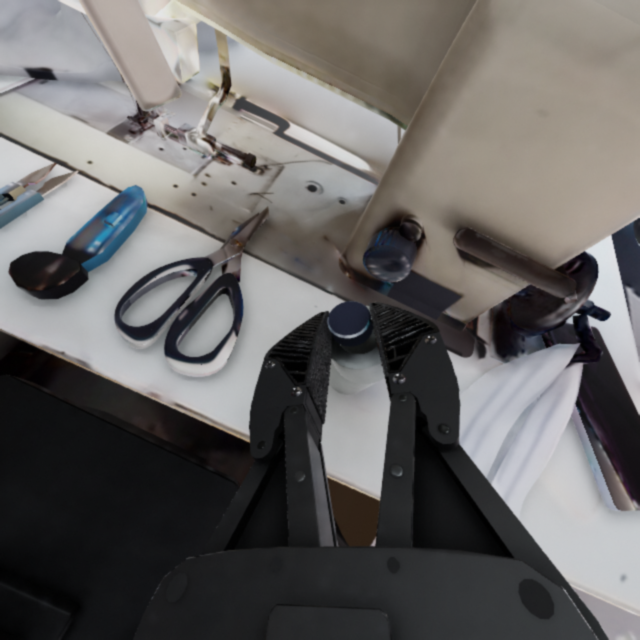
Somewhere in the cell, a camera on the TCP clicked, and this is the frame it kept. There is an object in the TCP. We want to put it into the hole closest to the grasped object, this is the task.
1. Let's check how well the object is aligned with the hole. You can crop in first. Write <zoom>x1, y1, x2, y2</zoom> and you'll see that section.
<zoom>290, 300, 400, 410</zoom>
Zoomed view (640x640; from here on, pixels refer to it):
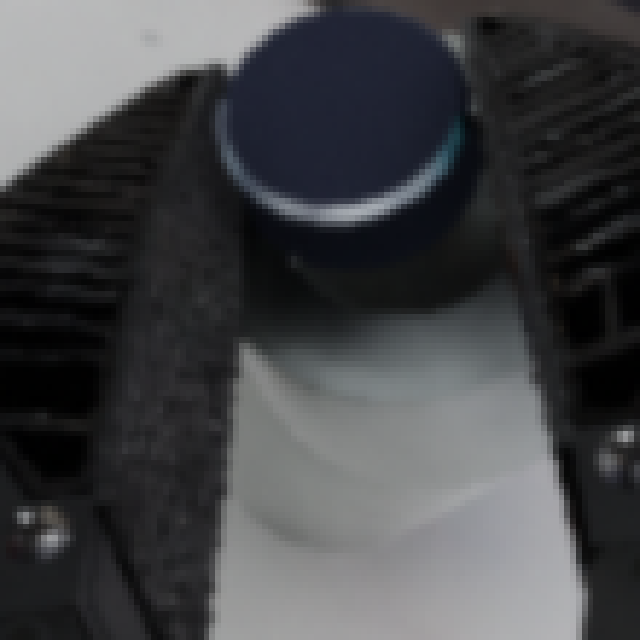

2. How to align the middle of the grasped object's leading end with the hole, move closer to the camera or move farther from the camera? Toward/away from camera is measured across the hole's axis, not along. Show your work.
Leading end at (360, 168), hole at (402, 204)
Gap along the axis ≈ 6.3 mm
Pushed straight in, it lands at (369, 196)
Its miss has a component of 16.8 px farther from the camera
Scale that way ≈ 7.96 px/mm
Offset = 16.8 / 7.96 = 2.1 mm
=> closer

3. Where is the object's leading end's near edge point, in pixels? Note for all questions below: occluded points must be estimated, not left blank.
(392, 272)

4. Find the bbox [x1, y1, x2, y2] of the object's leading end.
[241, 67, 482, 276]

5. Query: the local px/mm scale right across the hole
9.3

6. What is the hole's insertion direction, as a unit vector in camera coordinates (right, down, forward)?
[0.26, 0.53, 0.81]

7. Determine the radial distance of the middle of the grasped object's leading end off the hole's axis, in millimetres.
3.8

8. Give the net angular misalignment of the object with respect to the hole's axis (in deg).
1
